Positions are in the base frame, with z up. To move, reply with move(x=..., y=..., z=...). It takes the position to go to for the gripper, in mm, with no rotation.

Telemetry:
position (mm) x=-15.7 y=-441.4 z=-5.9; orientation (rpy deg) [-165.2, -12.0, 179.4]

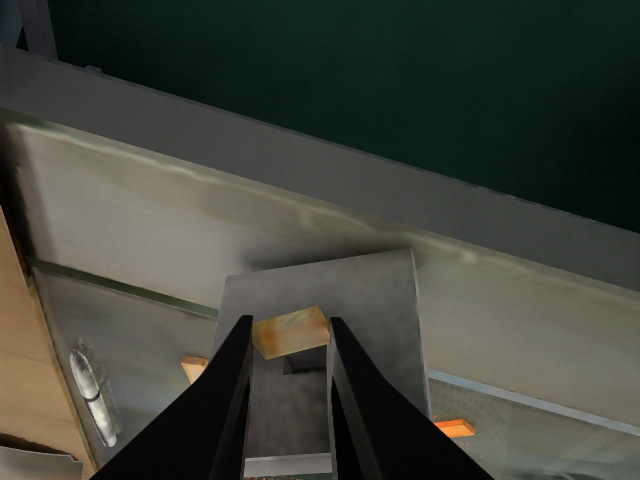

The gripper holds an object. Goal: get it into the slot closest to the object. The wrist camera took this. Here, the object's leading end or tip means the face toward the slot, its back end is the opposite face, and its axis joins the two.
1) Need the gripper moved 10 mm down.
move(x=-15.7, y=-441.4, z=-15.9)
